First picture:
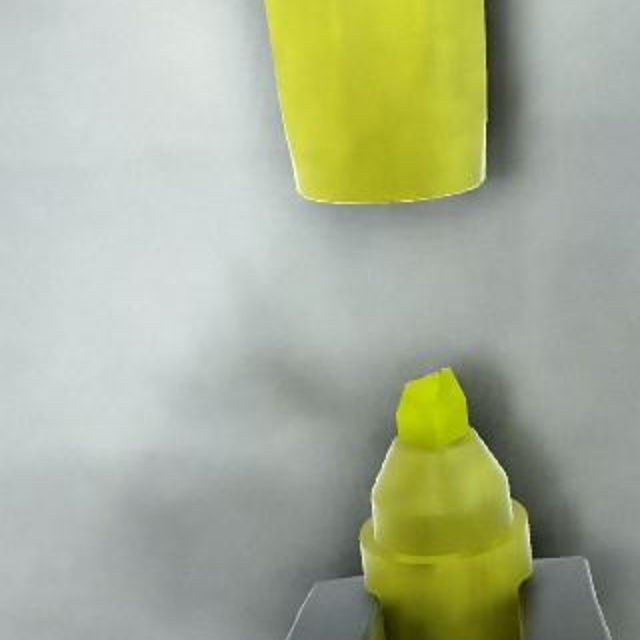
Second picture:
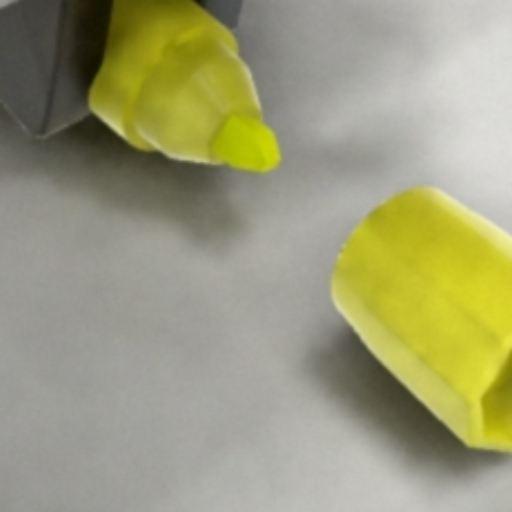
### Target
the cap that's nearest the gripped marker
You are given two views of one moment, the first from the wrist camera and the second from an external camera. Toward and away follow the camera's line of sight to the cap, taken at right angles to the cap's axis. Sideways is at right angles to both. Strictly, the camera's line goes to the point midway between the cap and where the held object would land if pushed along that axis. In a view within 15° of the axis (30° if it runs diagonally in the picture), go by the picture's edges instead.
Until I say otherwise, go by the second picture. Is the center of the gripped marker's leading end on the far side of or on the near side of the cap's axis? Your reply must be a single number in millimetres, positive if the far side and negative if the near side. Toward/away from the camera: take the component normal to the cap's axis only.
-1.1

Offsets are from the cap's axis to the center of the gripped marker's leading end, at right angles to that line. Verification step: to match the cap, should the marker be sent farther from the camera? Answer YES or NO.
YES
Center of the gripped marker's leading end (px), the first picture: (430, 366)
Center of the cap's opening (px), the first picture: (392, 186)
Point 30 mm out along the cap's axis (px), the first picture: (421, 500)
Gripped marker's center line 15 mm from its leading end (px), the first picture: (447, 516)
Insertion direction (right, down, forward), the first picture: [-0.04, -0.96, -0.29]
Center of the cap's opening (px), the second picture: (390, 251)
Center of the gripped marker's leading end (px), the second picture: (274, 170)
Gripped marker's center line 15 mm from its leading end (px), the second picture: (183, 92)
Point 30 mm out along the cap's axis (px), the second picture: (210, 94)
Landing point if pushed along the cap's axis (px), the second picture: (375, 259)
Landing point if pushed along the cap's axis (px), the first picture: (415, 184)

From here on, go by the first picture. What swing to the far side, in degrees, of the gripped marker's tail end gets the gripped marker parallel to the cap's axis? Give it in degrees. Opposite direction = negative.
1
